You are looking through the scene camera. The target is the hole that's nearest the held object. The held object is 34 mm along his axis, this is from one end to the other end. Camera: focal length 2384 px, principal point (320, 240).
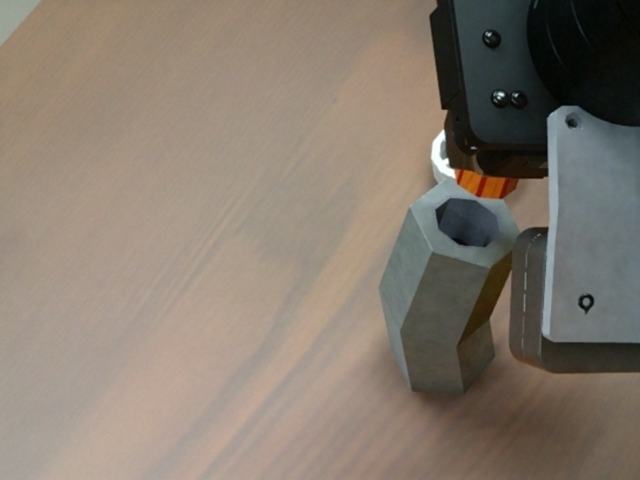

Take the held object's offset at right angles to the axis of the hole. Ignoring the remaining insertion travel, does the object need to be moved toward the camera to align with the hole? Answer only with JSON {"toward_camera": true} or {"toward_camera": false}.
{"toward_camera": true}

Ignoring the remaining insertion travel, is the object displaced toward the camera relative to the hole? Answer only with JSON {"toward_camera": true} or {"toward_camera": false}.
{"toward_camera": false}

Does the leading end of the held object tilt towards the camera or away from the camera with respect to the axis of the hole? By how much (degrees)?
5.7° towards

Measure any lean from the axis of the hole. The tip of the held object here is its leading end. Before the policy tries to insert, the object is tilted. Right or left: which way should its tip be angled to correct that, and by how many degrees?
Left, 3.0 degrees

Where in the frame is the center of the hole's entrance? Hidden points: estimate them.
(467, 222)

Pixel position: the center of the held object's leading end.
(483, 179)

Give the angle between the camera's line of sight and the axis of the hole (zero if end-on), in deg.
46.7

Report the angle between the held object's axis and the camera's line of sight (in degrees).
53.5

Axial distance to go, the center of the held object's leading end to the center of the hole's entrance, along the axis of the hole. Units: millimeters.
19.9 mm

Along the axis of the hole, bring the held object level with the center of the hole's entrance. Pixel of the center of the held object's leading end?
(467, 218)
